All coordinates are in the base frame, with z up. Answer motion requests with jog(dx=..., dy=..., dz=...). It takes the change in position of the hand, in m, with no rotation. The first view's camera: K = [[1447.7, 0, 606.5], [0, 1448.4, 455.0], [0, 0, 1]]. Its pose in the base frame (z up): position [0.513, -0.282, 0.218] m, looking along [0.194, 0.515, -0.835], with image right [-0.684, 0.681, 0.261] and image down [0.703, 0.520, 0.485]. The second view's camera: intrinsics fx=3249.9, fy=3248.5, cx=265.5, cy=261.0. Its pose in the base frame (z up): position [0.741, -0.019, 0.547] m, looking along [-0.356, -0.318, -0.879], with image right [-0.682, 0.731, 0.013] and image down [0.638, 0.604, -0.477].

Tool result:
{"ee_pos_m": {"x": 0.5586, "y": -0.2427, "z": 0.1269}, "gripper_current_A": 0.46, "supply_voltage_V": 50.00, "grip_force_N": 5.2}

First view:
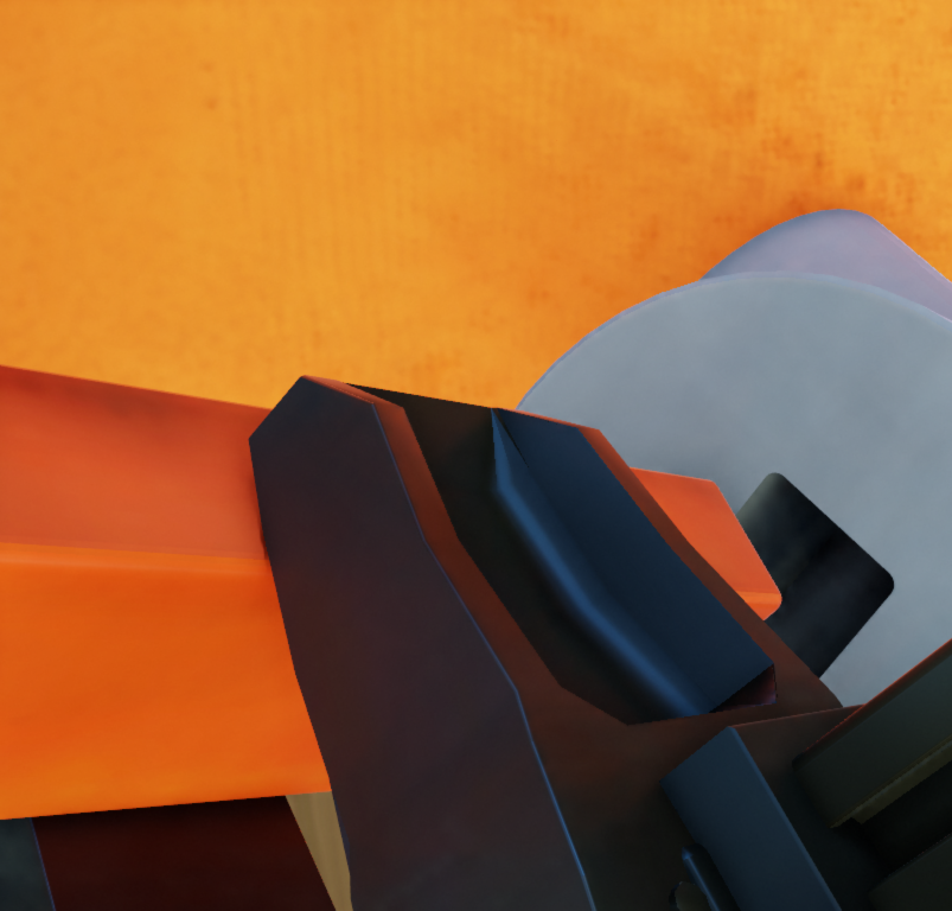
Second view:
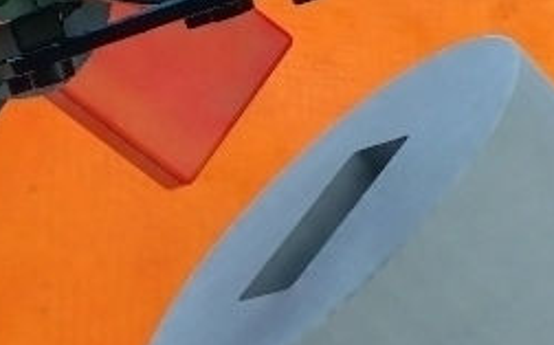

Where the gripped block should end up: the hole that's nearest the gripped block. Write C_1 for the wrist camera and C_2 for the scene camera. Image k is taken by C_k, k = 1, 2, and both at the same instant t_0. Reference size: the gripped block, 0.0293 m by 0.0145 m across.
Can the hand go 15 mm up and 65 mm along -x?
jog(dx=-0.0650, dy=0.0000, dz=0.0150)
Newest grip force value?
5.2 N
